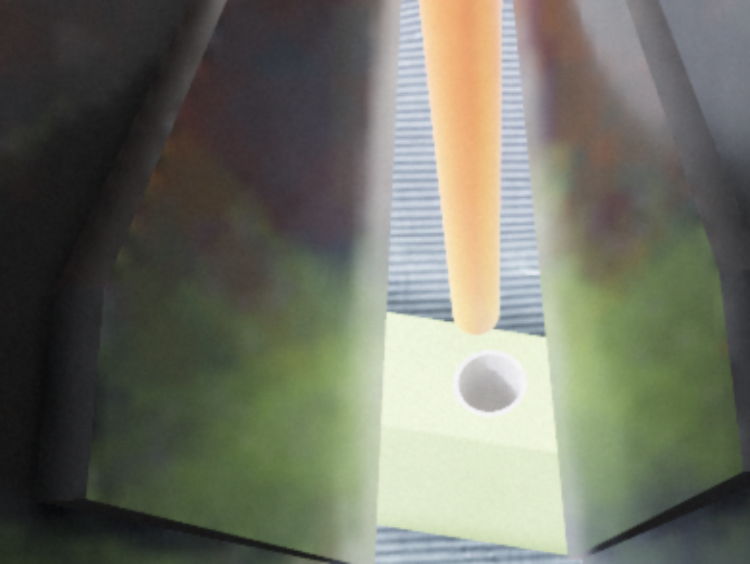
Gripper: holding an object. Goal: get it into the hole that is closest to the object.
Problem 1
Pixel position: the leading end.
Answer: (476, 313)
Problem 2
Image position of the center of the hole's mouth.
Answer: (490, 382)
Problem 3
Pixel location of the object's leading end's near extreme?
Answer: (477, 335)
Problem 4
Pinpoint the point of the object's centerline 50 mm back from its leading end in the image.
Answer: (471, 221)
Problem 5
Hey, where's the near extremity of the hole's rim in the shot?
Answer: (492, 411)
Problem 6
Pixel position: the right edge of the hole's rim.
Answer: (521, 380)
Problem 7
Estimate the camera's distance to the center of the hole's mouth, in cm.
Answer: 27.4 cm
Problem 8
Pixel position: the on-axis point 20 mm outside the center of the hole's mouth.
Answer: (486, 336)
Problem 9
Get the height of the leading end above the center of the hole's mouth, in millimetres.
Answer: 24.0 mm
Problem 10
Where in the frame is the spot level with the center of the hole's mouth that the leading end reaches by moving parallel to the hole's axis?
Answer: (481, 371)
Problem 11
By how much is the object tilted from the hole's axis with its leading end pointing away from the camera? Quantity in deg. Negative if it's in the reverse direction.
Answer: +13
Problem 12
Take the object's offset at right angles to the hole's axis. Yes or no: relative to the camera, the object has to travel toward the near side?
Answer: Yes
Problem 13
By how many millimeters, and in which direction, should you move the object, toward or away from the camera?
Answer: 2.7 mm toward the camera
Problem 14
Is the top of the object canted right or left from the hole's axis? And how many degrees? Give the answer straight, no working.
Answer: right, 1°
